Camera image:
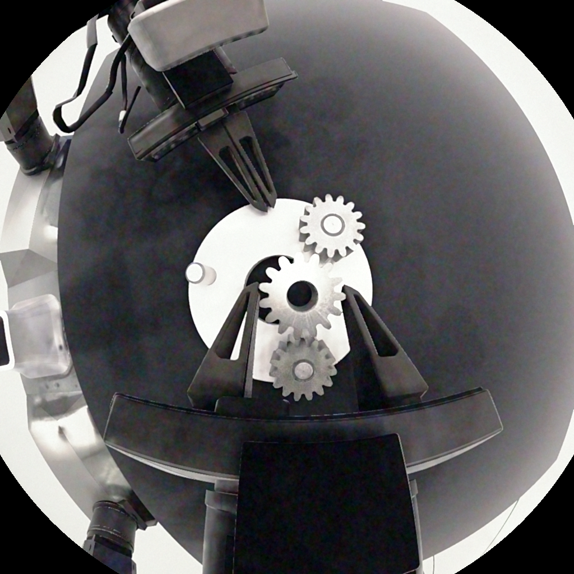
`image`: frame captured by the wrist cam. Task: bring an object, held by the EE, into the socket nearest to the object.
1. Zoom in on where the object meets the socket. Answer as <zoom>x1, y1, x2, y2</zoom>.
<zoom>170, 210, 340, 380</zoom>
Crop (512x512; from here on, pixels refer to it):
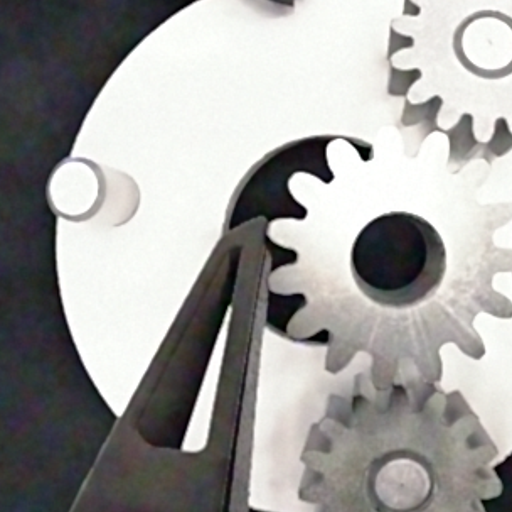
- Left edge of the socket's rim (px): (220, 240)
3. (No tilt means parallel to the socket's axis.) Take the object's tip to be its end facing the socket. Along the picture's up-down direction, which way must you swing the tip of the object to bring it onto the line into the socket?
Downward
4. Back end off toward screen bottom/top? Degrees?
Toward screen bottom, 3°
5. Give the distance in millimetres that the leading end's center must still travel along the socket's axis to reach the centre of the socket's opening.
Can't tell exactly from nearly end-on: probably 23 to 41 mm. A side view would help.
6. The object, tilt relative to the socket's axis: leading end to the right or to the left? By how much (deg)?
2° left
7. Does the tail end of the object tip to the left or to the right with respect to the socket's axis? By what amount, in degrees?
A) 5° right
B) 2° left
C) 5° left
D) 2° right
D
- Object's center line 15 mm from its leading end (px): (393, 255)
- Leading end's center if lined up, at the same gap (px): (317, 236)
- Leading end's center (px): (388, 252)
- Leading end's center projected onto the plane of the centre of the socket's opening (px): (385, 253)
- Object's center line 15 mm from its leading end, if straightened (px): (391, 251)
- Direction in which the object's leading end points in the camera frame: [-0.01, -0.01, 1.00]
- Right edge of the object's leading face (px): (494, 251)
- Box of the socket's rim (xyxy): [222, 134, 432, 345]
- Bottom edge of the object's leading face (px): (388, 359)
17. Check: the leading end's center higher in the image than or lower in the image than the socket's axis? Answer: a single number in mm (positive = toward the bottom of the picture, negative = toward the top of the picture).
3.0
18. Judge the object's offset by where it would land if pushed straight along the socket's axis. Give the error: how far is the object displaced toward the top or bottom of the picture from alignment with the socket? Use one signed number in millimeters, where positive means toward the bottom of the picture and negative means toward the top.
+3.0 mm
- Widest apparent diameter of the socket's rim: 212 px
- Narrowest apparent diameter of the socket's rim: 209 px
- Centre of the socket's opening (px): (325, 240)
